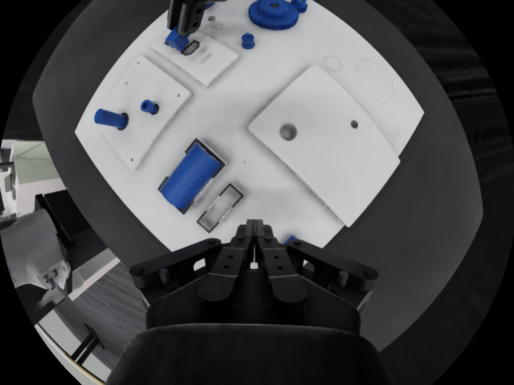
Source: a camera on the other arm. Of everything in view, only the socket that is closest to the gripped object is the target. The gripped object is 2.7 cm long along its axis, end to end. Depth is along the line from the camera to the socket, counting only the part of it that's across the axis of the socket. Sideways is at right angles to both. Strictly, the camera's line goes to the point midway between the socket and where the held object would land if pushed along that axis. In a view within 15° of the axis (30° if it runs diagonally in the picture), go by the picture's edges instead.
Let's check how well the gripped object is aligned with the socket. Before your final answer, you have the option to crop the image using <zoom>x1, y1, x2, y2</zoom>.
<zoom>140, 0, 240, 100</zoom>
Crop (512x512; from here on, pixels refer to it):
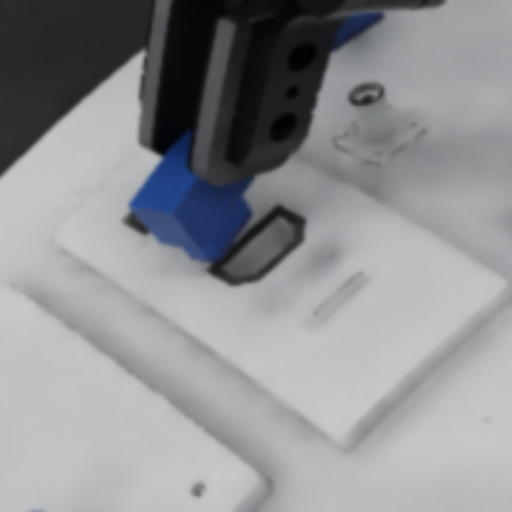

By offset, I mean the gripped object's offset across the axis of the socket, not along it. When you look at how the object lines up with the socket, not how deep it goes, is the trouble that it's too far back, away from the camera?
Yes

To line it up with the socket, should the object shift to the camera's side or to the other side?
the camera's side

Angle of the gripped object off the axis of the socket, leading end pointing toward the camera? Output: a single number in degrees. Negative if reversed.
-2
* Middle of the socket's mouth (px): (261, 248)
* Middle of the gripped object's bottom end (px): (224, 233)
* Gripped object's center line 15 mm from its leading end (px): (199, 198)
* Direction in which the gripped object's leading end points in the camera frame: [0.01, -0.20, 0.98]
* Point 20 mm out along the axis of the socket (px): (231, 200)
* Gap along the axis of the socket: 8 mm
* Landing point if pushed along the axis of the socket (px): (236, 251)
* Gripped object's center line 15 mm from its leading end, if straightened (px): (200, 196)
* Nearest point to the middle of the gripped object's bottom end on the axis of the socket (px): (249, 229)
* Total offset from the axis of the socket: 6 mm
